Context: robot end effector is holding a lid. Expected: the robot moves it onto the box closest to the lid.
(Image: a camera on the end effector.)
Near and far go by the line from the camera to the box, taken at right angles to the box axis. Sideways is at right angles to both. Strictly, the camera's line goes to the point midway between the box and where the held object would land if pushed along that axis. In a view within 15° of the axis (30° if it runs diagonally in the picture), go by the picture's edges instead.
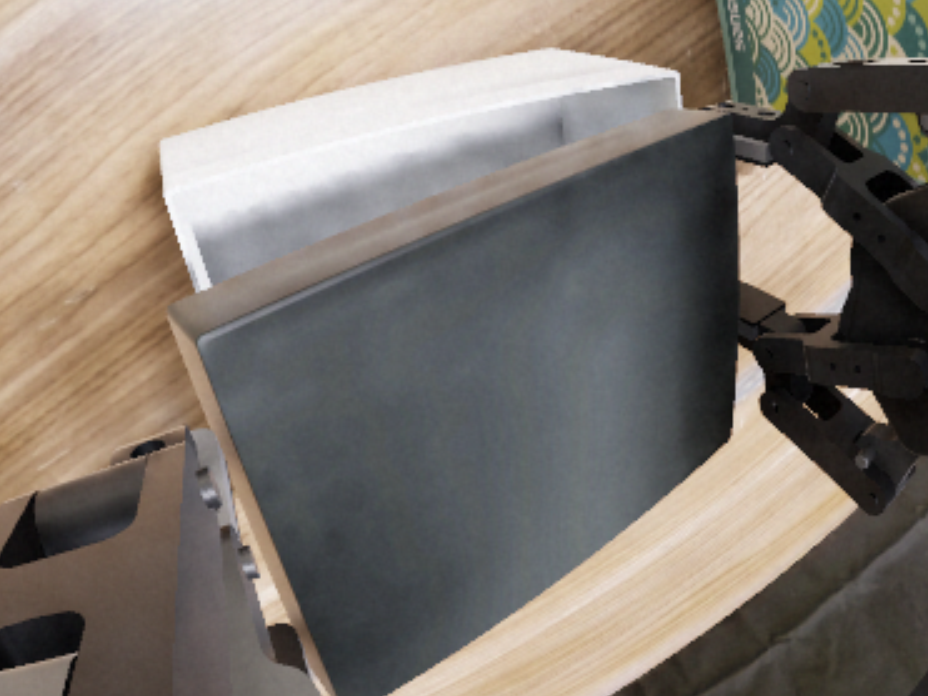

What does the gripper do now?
Swing the lid's tail end 16.0° down in the image and 4.6° closer to the camera, pivoting on its leading end. Move the lid 9.2 mm up in the image and 8.2 mm closer to the camera. Then push it straight on.
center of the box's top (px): (478, 294)
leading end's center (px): (516, 380)
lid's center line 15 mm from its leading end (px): (554, 399)
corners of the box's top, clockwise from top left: (160, 190), (679, 69), (677, 370), (269, 509)
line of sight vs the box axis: 34.2°
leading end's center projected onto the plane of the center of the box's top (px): (472, 331)
